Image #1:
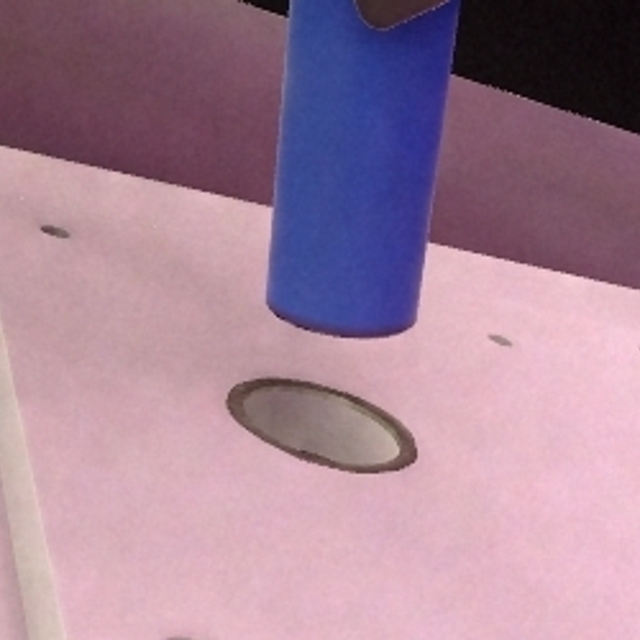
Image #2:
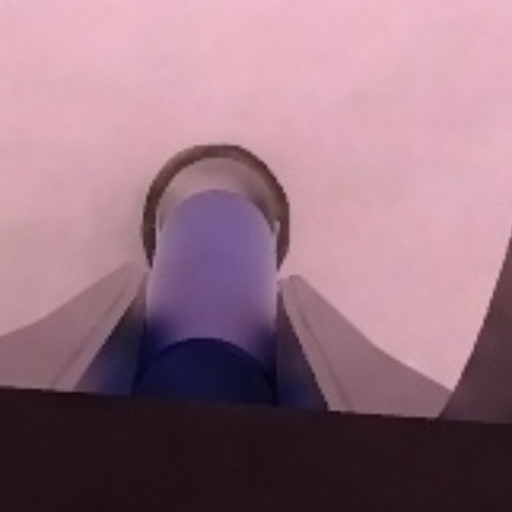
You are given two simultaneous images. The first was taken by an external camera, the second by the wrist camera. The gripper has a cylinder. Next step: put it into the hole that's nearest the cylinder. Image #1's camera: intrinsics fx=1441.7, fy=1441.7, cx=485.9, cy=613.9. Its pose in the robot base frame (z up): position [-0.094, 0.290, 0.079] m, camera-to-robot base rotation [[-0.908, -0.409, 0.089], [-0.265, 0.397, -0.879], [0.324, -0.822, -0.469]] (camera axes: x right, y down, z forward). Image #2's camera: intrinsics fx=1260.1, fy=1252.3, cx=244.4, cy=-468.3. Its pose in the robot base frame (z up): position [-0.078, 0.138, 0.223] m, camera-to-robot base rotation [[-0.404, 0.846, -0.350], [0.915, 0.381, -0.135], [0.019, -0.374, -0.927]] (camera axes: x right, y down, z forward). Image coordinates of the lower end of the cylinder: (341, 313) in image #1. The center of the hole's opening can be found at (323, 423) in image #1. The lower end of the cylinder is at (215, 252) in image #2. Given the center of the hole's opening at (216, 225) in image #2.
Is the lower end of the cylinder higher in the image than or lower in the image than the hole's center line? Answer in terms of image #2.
Lower

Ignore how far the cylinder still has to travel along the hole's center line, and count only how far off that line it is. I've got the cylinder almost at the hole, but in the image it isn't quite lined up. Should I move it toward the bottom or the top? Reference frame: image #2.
top

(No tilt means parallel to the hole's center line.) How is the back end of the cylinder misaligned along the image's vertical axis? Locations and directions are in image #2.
Tilted down

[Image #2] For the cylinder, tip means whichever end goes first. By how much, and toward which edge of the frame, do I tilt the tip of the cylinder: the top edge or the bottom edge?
10° toward the bottom edge

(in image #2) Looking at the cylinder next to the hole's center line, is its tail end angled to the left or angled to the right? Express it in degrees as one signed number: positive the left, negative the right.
+1

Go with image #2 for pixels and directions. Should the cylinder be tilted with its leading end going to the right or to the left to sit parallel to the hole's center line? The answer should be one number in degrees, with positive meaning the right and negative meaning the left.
-1
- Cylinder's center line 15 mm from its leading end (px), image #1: (356, 169)
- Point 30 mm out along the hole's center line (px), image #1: (405, 158)
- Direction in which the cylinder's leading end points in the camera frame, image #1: [-0.15, 0.86, 0.49]
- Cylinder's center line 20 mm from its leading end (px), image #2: (211, 311)
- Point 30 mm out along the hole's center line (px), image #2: (216, 259)
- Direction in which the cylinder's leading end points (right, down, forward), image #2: [0.00, 0.21, 0.98]
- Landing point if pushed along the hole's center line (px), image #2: (216, 238)
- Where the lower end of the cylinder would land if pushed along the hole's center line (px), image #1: (309, 419)
